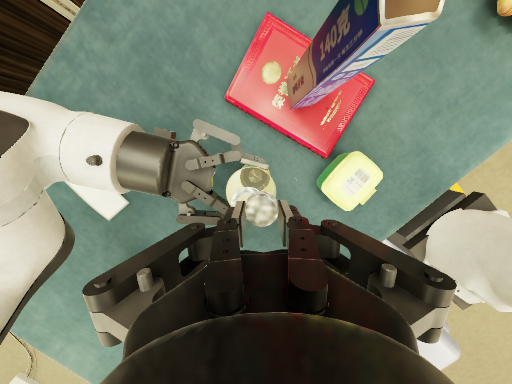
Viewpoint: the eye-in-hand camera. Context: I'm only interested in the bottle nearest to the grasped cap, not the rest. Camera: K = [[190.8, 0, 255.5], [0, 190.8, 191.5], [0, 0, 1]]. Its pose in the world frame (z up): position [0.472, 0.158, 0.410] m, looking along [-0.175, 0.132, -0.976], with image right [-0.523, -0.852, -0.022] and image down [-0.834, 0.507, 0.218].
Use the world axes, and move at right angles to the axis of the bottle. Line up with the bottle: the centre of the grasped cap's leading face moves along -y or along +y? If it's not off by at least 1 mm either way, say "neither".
+y
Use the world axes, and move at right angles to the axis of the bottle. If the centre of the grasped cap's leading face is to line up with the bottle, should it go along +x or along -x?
+x
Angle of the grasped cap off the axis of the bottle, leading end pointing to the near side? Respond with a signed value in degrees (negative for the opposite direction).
-2
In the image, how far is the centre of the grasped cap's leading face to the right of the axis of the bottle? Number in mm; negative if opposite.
13
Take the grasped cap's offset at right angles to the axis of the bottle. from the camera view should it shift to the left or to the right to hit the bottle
to the left
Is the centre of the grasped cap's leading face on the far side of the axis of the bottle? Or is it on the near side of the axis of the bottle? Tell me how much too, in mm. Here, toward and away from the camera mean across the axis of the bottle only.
4 mm to the near side
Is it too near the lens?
Yes
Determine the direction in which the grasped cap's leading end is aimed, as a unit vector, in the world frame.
[-0.03, 0.01, -1.00]
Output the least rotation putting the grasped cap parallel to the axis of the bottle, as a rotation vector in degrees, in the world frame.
[-1, -2, 0]
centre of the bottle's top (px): x=247, y=206
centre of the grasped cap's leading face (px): x=261, y=206
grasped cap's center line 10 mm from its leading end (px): x=261, y=210
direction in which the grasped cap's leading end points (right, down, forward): [0.02, -0.19, 0.98]
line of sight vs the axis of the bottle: 17 deg
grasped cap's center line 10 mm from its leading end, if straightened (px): x=261, y=210
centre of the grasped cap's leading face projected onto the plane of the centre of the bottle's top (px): x=261, y=204
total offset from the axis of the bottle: 13 mm
